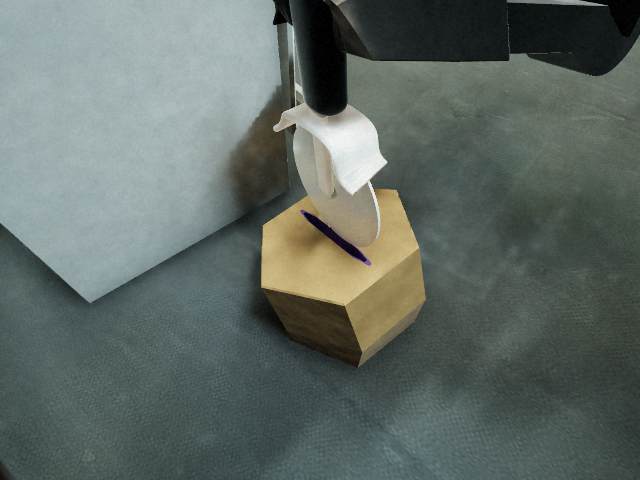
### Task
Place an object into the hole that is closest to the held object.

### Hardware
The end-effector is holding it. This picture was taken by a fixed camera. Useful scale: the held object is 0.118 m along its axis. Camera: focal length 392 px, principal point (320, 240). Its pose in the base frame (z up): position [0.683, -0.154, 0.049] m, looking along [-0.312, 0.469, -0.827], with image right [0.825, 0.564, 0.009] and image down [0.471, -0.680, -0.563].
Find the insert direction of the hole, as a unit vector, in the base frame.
[0.32, 0.00, -0.95]

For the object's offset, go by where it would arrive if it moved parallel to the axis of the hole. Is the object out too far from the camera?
No

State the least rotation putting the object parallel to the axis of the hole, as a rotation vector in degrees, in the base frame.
[2, -11, 1]

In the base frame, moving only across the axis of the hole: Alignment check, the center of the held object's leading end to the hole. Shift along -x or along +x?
-x

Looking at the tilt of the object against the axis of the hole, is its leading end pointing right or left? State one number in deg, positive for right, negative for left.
-9

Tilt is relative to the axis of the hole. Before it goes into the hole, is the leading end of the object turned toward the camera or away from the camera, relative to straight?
away

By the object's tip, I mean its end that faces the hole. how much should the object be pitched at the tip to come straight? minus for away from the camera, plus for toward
+7°

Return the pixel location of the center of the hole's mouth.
(332, 234)

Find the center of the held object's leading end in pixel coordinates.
(336, 232)

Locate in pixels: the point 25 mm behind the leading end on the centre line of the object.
(332, 177)

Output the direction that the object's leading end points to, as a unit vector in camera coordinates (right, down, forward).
[0.09, 0.64, 0.76]

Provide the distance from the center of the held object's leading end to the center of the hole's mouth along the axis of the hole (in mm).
2

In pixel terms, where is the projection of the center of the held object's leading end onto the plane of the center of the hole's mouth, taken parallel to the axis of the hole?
(338, 235)

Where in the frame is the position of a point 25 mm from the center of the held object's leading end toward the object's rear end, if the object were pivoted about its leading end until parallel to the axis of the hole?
(318, 175)
